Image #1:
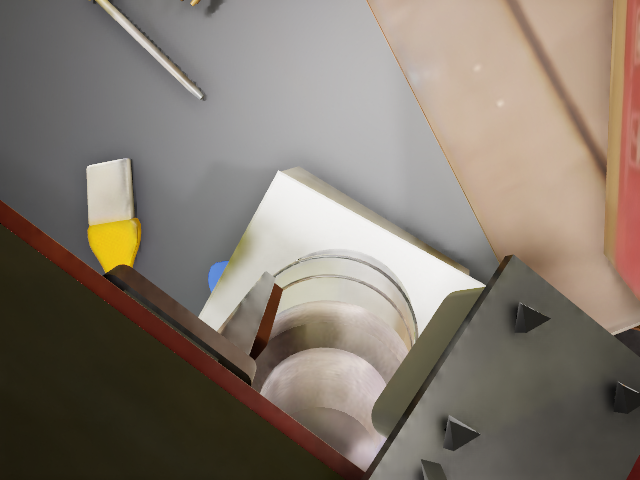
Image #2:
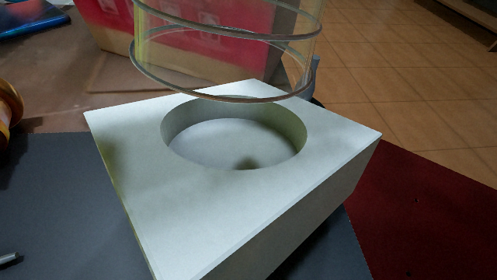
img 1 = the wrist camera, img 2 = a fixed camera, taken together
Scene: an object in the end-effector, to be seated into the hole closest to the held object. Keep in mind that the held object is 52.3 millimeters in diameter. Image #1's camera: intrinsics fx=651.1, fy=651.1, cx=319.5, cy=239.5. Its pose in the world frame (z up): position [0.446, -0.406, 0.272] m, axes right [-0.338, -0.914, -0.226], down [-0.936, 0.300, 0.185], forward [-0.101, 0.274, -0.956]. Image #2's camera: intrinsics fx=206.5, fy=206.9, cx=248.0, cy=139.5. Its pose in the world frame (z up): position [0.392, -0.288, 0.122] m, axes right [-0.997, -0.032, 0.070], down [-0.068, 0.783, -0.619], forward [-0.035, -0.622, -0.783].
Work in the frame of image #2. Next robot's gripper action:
Swing the object's rear end 5 deg left and 9 deg away from the camera, pivoting on its leading end. Shift the object 3.5 mm right and 2.6 mm away from the camera. Then guide it straight in.
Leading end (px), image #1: [331, 337]
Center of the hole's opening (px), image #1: [336, 327]
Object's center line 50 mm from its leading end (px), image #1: [324, 417]
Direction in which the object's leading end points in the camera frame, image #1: [0.05, -0.22, 0.97]
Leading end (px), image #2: [227, 57]
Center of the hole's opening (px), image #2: [235, 121]
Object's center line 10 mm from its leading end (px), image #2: [231, 20]
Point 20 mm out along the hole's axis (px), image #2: [238, 67]
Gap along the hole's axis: 23.6 mm
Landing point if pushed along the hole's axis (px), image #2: [226, 124]
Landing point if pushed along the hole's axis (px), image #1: [325, 321]
